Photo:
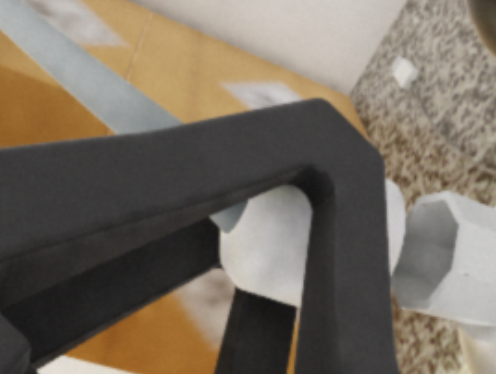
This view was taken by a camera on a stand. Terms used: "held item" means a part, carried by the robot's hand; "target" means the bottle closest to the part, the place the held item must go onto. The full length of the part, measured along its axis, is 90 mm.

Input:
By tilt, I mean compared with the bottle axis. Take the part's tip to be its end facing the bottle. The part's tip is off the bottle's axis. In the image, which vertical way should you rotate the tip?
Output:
Up
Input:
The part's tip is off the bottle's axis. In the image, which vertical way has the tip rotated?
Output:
Down
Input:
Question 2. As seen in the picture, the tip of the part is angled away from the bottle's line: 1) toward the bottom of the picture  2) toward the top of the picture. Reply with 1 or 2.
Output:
1
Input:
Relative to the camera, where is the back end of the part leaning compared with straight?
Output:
Toward the camera
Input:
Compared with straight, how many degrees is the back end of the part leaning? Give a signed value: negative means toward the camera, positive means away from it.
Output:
-3°
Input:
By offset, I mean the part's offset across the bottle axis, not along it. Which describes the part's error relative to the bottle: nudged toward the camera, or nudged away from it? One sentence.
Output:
It's nudged away from the camera.
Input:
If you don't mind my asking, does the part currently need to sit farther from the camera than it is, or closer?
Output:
closer
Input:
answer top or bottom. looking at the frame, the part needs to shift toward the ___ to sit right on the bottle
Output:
top
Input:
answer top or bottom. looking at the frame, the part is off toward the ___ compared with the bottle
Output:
bottom
